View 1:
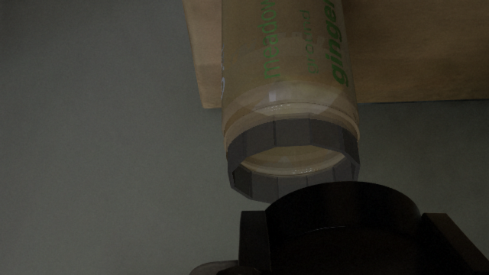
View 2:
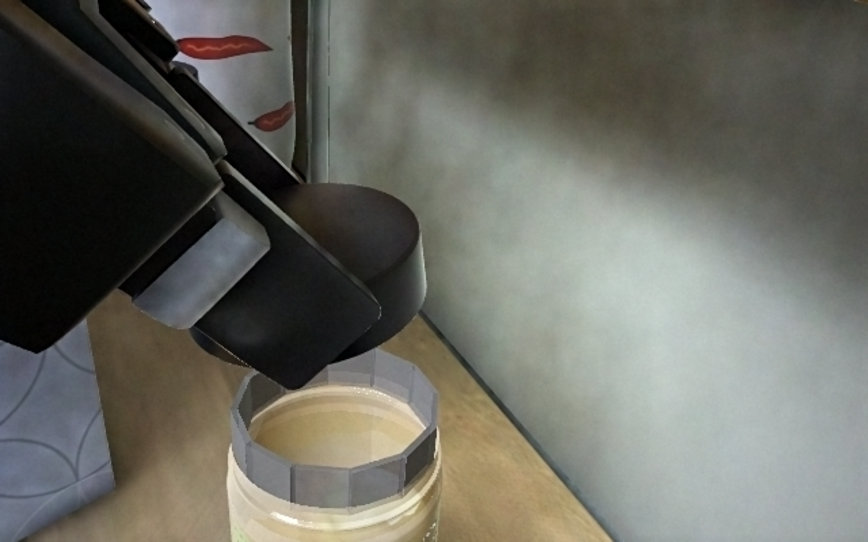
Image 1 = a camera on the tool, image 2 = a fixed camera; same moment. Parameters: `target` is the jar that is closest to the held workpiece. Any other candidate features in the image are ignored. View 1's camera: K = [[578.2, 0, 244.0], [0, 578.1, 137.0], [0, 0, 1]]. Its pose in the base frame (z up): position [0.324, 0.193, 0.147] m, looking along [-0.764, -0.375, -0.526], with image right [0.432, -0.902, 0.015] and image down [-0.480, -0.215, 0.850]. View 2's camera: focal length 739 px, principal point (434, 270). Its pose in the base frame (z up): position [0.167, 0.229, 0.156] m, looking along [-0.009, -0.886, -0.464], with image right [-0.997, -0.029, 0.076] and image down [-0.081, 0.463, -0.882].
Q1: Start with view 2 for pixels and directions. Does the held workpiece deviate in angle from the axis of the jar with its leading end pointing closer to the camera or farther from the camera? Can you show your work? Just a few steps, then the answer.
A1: Leading end at (308, 294)
10 mm back along its center line: (300, 252)
If it were straight, that would be at (308, 250)
The difference has a component of 1.3 px closer to the camera
At about 2.25 px/mm, that's 1.3 / 2.25 = 0.6 mm
Its back end leans asin(0.6 / 10) = 3° that way, so its leading end points farther from the camera
Answer: Farther
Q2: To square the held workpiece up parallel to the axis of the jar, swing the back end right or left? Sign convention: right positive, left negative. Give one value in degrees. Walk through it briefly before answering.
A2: Leading end at (308, 294)
10 mm back along its center line: (300, 252)
If it were straight, that would be at (308, 250)
The difference has a component of 7.4 px left
At about 5.1 px/mm, that's 7.4 / 5.1 = 1.5 mm
Its back end leans asin(1.5 / 10) = 9° that way, so its leading end points right
Answer: 9
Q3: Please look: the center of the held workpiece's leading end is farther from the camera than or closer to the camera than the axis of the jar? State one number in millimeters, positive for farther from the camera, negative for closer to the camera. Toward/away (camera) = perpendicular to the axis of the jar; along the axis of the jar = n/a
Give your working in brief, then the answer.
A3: View 2: leading end at (308, 294), jar at (337, 400)
View 1: leading end at (337, 228), jar at (293, 176)
Let g be the gap along the axis, d the offset away from view 2's camera, and s the offset to the right in view 2
s ≈ -6.2 mm
In view 2 it looks 21.5 mm out along the axis: 0.79 g + 0.61 d + 0.02 s = 21.5
In view 1 it looks 12.0 mm across the axis (right is positive): 0.92 d - 0.38 s = 12.0
Solving: g = 19.3 mm, d = 10.5 mm
Answer: 10.5
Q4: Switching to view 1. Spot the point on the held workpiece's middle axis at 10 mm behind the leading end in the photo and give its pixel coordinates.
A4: (341, 258)
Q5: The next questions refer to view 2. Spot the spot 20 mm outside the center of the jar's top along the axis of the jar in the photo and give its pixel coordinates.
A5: (339, 318)
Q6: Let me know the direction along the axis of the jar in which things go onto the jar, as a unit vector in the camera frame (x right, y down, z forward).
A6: [-0.08, 0.88, 0.46]
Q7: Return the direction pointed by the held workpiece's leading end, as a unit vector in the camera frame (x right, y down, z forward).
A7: [0.06, 0.84, 0.53]
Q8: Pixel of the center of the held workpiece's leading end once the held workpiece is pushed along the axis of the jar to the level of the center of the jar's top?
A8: (308, 371)
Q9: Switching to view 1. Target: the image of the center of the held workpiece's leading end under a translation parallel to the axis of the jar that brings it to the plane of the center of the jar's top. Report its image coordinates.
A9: (331, 172)
